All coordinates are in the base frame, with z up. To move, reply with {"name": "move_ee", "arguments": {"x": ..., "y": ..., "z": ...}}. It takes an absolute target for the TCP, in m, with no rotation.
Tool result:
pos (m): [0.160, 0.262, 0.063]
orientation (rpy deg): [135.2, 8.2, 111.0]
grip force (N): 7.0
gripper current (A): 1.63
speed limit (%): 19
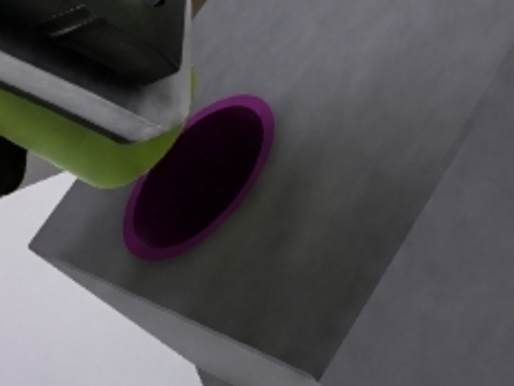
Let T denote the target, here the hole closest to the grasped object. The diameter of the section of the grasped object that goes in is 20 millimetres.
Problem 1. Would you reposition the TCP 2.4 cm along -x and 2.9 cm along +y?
{"name": "move_ee", "arguments": {"x": 0.136, "y": 0.291, "z": 0.063}}
